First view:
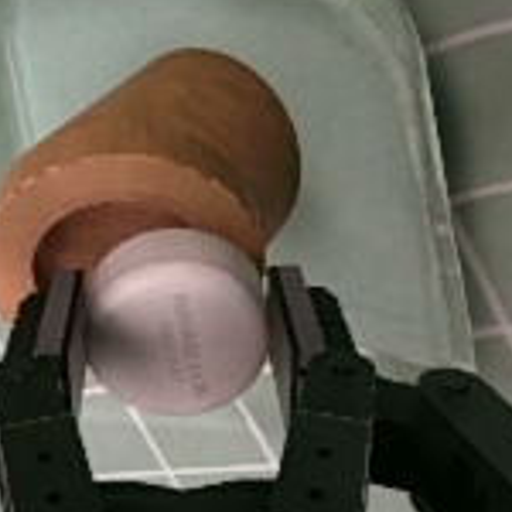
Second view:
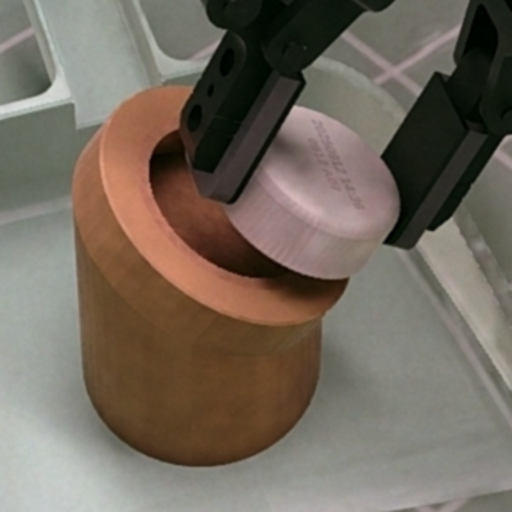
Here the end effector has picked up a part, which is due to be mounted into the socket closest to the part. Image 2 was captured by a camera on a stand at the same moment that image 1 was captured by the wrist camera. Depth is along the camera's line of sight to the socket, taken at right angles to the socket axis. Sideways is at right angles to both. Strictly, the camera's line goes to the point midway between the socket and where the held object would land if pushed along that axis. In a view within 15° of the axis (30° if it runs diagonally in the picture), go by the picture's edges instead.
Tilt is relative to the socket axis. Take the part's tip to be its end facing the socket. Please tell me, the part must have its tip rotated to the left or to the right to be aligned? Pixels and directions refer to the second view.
To the left.
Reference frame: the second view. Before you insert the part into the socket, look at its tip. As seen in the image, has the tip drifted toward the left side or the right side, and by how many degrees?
The right side, 5.3 degrees
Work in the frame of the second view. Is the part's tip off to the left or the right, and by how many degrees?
The right, 5.3°
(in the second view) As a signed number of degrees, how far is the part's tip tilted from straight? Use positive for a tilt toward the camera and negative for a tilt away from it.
+6.3°
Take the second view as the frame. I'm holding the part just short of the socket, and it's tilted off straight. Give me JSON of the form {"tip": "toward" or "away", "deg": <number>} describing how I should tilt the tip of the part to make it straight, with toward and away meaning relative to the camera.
{"tip": "away", "deg": 6.3}
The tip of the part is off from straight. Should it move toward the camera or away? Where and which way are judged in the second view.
away
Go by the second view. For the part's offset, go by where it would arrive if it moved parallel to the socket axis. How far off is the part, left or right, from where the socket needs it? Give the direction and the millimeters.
12.4 mm right
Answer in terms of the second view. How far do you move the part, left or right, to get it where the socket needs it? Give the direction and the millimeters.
12.4 mm left
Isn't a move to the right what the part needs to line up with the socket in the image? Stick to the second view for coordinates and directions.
No
